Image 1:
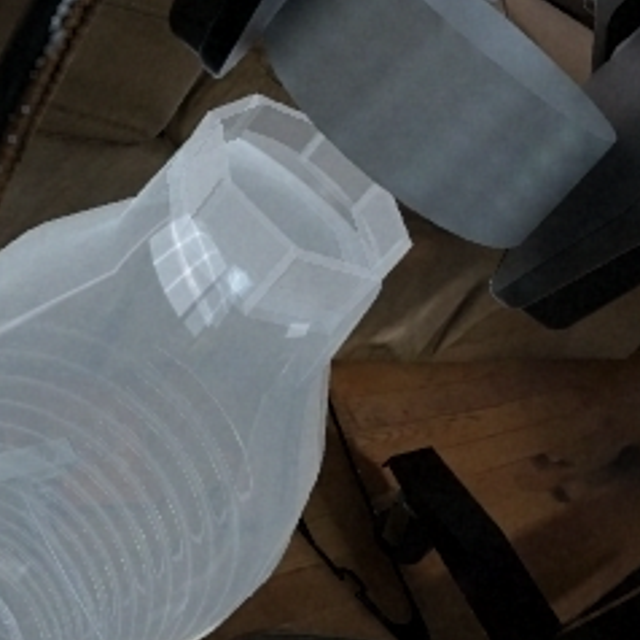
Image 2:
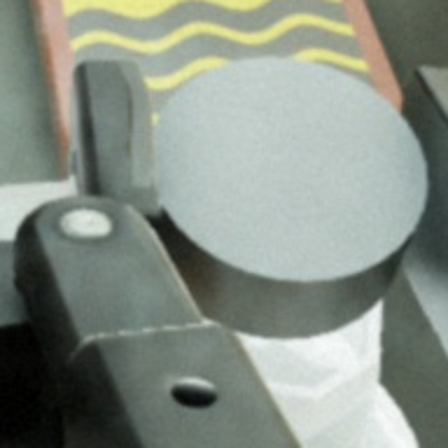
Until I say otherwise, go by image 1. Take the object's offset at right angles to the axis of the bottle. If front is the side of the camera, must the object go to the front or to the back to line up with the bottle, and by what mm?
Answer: To the back, 3.0 mm.
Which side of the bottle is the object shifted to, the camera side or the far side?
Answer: The camera side, 3.0 mm.
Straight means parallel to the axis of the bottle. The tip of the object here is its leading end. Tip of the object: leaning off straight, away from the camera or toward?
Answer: Toward
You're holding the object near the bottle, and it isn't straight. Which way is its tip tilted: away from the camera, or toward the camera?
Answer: toward
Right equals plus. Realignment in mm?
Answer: -2.9 mm
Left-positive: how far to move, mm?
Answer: 2.9 mm
